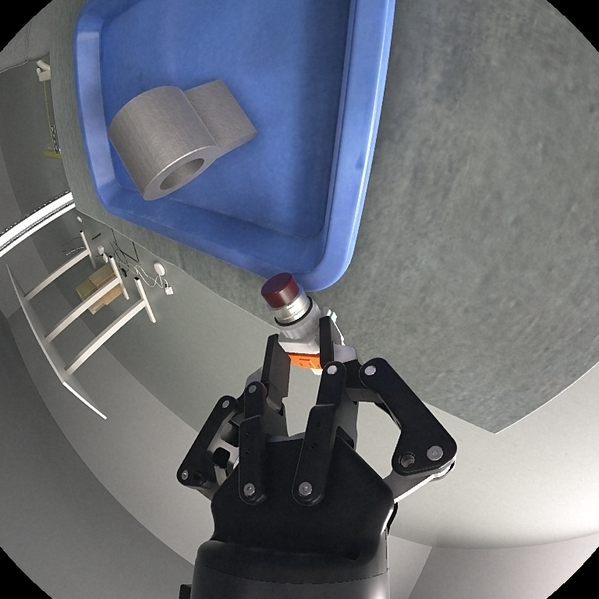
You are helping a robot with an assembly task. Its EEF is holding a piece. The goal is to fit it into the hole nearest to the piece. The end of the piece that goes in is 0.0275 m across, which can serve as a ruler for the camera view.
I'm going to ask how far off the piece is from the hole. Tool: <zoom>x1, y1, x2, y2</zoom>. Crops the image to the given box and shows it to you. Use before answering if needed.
<zoom>130, 70, 440, 380</zoom>
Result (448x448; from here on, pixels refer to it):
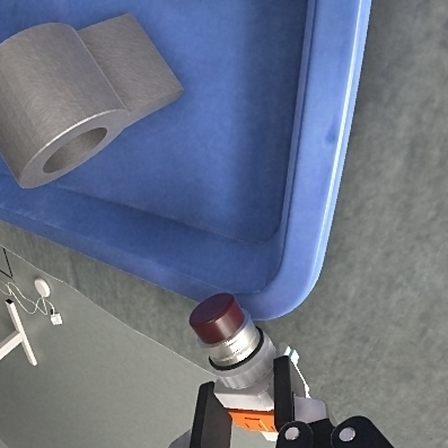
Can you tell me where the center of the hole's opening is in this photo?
[75, 150]
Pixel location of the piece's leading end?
[209, 307]
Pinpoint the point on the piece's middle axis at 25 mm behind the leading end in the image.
[239, 351]
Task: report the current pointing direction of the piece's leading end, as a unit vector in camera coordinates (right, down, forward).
[-0.46, -0.73, -0.51]
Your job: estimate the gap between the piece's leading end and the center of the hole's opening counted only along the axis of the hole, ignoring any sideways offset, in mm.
81.9
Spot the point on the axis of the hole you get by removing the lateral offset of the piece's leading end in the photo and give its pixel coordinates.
[187, 320]
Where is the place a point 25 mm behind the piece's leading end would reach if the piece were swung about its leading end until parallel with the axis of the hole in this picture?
[242, 356]
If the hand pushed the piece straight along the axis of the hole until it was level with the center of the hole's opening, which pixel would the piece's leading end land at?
[97, 133]
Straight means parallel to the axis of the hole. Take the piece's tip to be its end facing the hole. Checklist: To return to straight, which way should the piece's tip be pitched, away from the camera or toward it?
The tip should be pitched 10.6° away from the camera.
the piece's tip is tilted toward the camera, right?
yes
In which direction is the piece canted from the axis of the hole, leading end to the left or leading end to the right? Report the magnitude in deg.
0.4 degrees left
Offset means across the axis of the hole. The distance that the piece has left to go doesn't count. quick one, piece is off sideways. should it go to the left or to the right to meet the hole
to the left
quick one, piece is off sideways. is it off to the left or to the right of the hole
to the right
